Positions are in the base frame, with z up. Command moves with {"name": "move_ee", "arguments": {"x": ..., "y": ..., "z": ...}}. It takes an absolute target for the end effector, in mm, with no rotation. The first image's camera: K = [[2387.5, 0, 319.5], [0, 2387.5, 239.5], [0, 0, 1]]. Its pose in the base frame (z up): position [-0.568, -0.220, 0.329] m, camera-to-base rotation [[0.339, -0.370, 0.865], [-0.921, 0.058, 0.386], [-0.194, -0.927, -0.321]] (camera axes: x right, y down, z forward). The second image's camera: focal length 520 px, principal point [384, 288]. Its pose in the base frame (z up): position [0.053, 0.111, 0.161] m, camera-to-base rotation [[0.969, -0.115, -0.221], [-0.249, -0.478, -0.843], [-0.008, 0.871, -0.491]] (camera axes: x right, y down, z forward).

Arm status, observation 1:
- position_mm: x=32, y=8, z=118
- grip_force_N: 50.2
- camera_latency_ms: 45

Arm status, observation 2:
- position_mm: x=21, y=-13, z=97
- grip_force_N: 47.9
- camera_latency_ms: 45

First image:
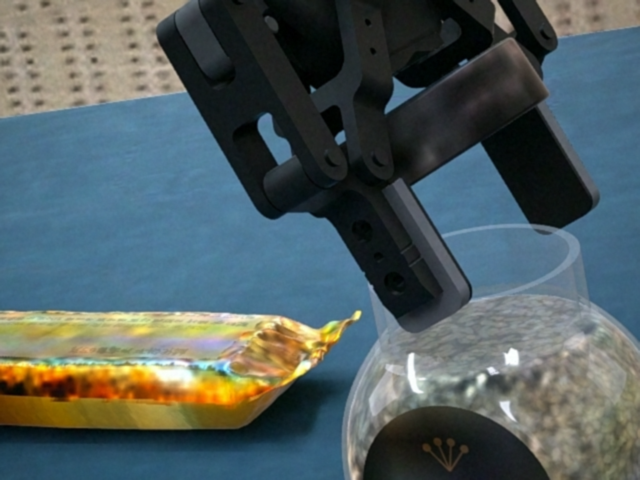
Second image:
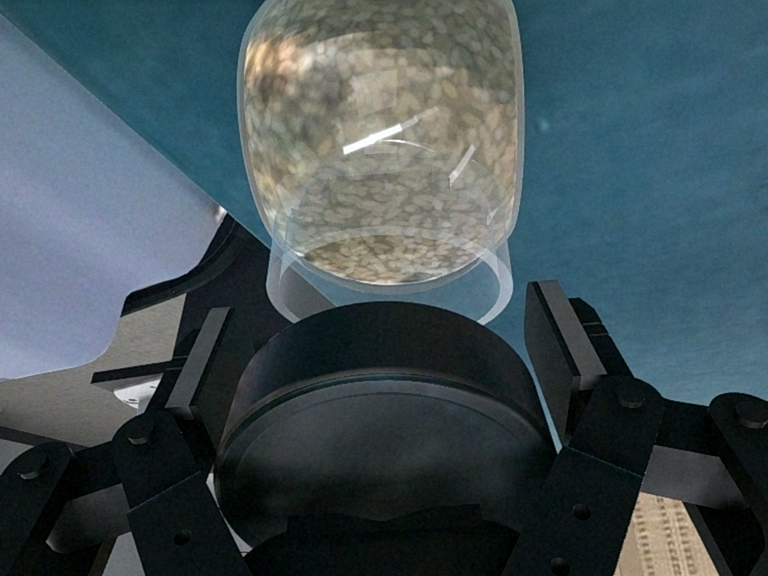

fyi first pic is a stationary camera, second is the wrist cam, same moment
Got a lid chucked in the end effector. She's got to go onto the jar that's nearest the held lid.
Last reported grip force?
47.9 N
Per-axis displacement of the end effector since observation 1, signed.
x=-11, y=-21, z=-21
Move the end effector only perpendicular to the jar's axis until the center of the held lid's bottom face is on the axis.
{"name": "move_ee", "arguments": {"x": 21, "y": -14, "z": 97}}
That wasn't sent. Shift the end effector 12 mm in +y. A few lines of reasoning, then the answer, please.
Now at x=21, y=-13, z=97
Move by x=0, y=12, z=0
x: 21 + 0 = 21
y: -13 + 12 = -1
z: 97 + 0 = 97
So: {"name": "move_ee", "arguments": {"x": 21, "y": -1, "z": 97}}
